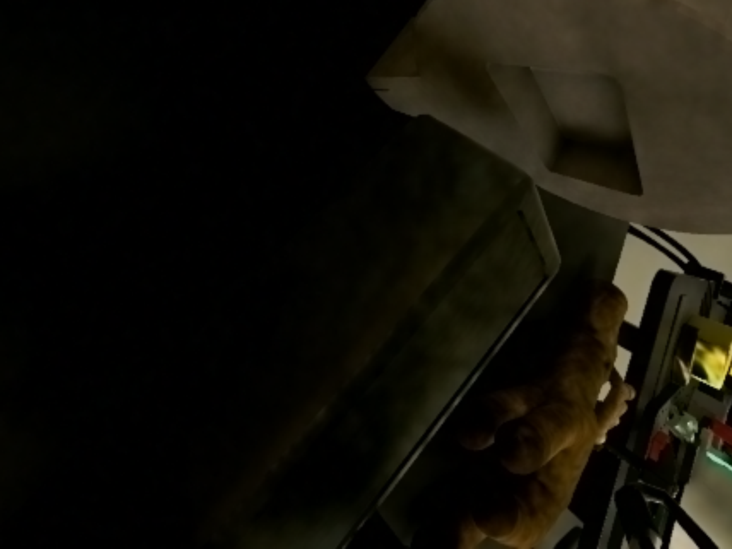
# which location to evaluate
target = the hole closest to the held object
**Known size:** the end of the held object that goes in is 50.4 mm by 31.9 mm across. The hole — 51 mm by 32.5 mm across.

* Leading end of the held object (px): [503, 192]
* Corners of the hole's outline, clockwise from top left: [482, 62], [618, 74], [649, 199], [545, 170]
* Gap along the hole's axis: 22 mm
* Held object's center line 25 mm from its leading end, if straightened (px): [451, 286]
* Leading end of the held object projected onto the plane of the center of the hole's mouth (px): [541, 122]
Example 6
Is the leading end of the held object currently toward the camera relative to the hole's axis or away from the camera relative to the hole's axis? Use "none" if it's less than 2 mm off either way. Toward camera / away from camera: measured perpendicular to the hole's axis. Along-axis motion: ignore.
none
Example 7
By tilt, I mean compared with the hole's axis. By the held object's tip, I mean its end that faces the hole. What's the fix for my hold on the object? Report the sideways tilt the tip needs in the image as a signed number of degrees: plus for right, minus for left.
-11°
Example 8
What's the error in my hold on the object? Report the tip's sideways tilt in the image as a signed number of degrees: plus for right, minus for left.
11°
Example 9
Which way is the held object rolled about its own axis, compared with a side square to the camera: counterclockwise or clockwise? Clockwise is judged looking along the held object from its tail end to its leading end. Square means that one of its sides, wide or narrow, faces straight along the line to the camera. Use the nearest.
Counterclockwise
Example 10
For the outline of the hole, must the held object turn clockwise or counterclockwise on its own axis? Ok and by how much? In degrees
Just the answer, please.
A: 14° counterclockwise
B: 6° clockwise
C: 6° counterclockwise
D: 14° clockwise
C
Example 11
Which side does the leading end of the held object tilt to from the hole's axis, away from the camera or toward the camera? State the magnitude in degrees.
Toward, 1°
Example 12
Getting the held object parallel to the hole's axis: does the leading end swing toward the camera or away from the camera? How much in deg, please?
Away, 1°
